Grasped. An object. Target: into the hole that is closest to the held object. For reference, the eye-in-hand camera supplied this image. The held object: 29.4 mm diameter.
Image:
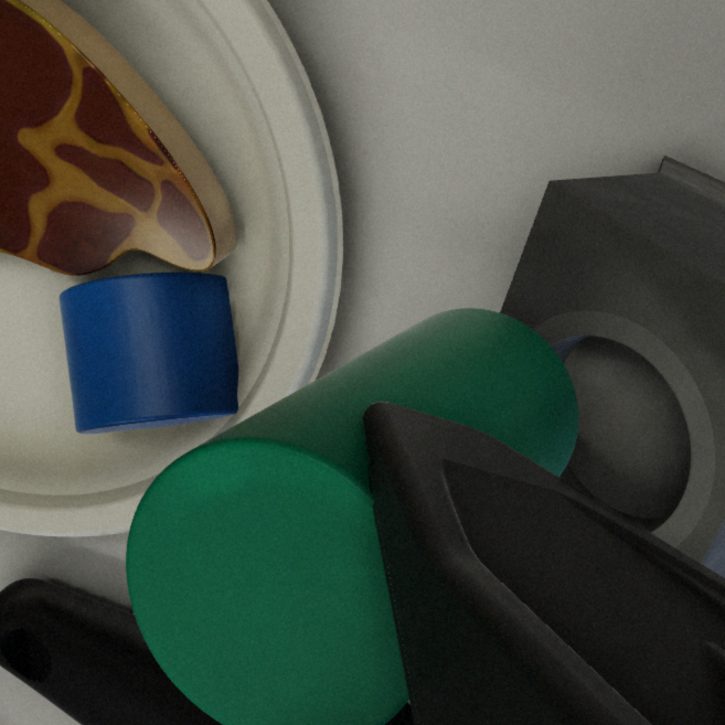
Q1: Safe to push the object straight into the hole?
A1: Not yet. Swing the object's rear end 10.6 degrees up in the image and 18.3 degrees away from the camera, pivoting on its leading end. Shift the object 10 mm down in the image and 6 mm towards the camera. Then guide it straight in.
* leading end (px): (477, 410)
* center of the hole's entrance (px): (595, 439)
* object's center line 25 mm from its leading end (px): (412, 470)
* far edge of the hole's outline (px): (519, 467)
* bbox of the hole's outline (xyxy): [511, 335, 691, 541]
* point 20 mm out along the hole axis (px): (514, 475)
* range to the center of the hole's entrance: 15.2 cm
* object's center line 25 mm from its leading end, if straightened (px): (347, 454)
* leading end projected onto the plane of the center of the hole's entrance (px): (542, 388)
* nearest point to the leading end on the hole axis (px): (533, 467)
